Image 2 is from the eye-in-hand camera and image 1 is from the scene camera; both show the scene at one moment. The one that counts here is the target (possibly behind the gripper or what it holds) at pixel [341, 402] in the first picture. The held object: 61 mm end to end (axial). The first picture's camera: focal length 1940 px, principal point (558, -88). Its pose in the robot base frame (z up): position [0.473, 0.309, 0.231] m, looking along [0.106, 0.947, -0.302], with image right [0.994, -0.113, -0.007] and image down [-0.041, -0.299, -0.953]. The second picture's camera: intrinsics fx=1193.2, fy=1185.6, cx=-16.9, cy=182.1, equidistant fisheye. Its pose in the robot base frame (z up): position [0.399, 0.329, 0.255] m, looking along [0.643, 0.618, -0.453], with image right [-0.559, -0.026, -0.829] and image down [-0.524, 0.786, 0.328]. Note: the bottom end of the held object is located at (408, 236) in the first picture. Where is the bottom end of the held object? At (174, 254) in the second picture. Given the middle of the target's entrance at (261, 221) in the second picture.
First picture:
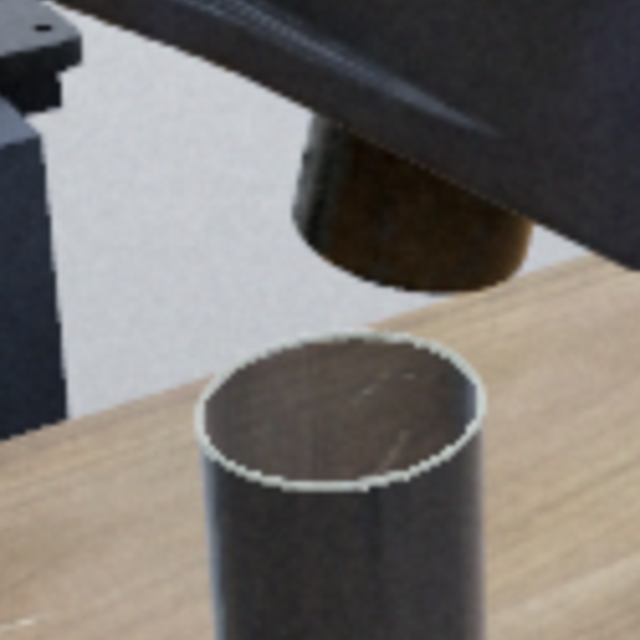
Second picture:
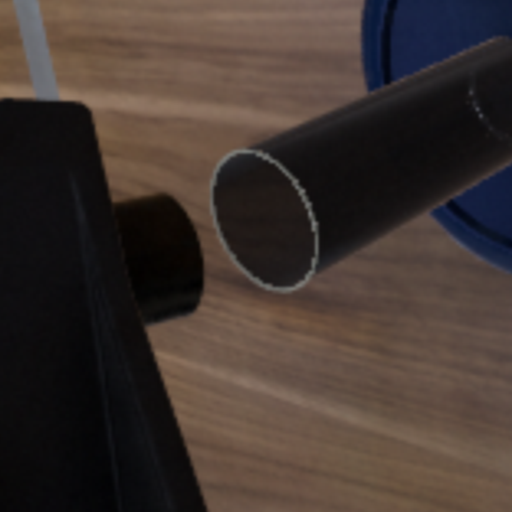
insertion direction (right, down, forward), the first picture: [0.01, 0.95, 0.30]
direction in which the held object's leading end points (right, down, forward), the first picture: [-0.22, 0.93, 0.29]
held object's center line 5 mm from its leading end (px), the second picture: (138, 262)
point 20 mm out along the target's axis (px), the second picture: (138, 281)
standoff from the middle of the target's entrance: 10 mm
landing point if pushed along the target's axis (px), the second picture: (229, 227)
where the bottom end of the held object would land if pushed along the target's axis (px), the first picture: (413, 362)
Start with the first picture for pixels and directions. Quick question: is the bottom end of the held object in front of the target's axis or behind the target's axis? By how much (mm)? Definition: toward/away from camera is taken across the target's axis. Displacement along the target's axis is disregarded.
behind, 4 mm
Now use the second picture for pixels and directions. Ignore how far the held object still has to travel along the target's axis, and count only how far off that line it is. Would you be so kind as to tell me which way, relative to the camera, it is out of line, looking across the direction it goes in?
Away from the camera
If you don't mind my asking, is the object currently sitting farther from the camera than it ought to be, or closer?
farther
